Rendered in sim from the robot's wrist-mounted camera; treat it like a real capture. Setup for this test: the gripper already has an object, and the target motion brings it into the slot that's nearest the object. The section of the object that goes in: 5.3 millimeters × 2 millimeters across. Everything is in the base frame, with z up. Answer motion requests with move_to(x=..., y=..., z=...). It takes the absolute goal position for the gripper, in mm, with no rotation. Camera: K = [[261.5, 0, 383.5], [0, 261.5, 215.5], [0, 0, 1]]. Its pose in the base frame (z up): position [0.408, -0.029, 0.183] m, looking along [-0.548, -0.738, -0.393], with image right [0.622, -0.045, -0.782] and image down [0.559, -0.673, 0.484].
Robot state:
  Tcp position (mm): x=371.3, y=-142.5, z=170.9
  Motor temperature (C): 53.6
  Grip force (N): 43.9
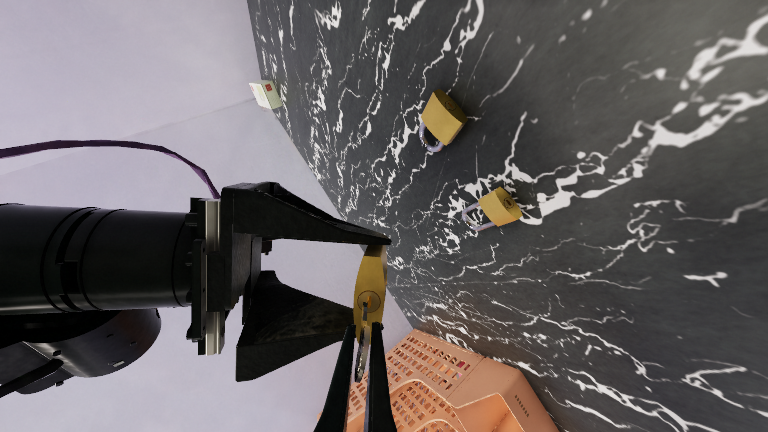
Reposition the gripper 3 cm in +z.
move_to(x=371.3, y=-142.5, z=200.9)
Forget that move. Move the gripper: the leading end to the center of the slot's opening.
move_to(x=370.9, y=-144.8, z=168.4)
